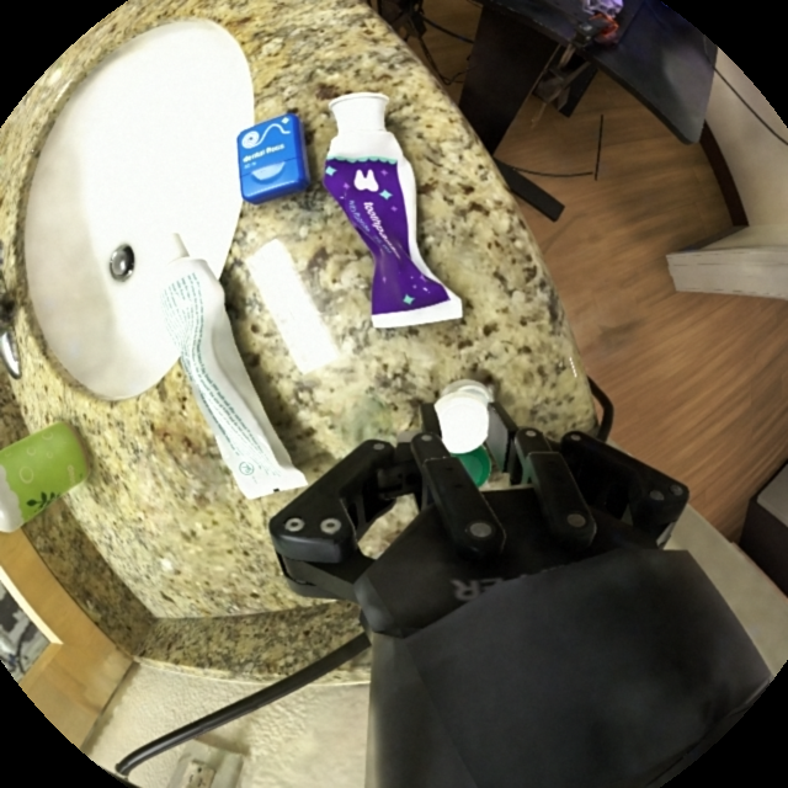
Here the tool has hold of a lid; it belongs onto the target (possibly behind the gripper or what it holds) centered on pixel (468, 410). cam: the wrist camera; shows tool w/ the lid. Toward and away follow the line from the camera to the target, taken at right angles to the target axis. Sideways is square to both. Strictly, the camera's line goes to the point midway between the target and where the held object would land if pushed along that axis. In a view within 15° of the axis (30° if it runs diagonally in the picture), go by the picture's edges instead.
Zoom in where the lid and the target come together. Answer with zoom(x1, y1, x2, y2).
zoom(380, 350, 510, 480)
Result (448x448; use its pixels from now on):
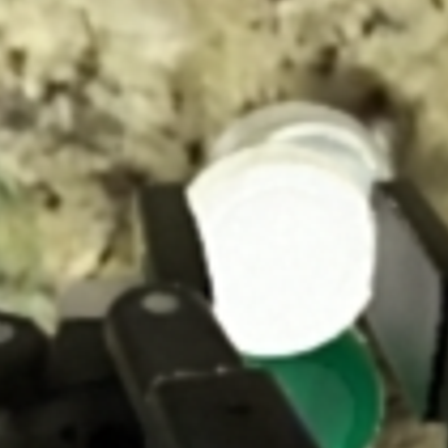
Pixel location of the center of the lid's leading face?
(271, 243)
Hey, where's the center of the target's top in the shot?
(303, 208)
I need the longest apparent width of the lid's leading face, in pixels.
207
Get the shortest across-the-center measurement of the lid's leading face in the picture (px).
187
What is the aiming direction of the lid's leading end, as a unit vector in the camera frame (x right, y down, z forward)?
[0.02, -0.31, 0.95]
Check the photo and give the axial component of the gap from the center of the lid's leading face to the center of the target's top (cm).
0.78
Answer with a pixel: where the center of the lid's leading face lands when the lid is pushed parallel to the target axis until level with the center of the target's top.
(264, 226)
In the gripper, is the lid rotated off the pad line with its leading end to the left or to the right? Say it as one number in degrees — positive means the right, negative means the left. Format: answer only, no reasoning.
0
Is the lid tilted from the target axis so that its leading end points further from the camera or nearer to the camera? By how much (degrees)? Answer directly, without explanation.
3° nearer
